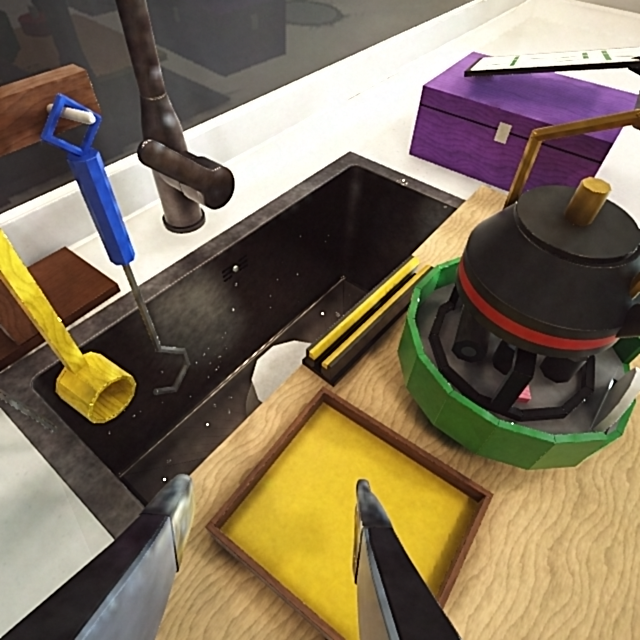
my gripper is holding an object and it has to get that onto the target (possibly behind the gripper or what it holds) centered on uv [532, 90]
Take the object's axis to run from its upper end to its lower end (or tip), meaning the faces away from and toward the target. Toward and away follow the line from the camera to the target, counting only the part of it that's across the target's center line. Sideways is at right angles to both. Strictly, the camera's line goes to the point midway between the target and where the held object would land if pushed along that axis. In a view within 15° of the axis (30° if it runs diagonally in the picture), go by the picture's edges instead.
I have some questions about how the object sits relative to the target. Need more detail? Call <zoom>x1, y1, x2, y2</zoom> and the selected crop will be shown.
<zoom>290, 0, 640, 350</zoom>
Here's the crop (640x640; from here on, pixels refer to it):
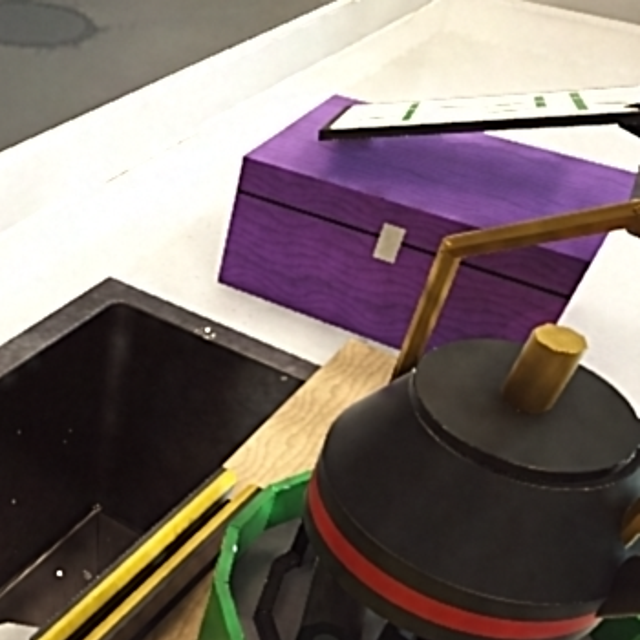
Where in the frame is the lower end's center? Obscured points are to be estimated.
(489, 117)
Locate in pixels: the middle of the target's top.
(443, 164)
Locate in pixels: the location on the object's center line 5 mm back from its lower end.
(490, 108)
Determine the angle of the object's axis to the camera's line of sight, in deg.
83 degrees
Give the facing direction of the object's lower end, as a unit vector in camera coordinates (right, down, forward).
[0.10, 0.81, 0.58]
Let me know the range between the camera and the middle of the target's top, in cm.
66.2 cm
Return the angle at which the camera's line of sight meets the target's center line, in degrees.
71 degrees
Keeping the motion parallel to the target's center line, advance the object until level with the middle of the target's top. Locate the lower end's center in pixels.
(465, 174)
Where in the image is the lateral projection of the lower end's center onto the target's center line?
(465, 108)
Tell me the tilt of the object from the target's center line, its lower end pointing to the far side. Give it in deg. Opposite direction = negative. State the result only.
-10
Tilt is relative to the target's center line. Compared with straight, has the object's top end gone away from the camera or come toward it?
Away
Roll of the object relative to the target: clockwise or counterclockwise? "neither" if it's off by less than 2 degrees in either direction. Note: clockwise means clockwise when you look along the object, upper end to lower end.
counterclockwise
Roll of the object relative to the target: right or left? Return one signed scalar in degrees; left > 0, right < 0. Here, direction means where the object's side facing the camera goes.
-12
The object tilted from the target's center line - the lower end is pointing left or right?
right
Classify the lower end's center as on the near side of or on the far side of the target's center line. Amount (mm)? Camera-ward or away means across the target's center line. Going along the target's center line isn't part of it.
Hard to tell from this view: probably between 17 mm to the near side and 3 mm to the near side. A closer look or another angle would help.
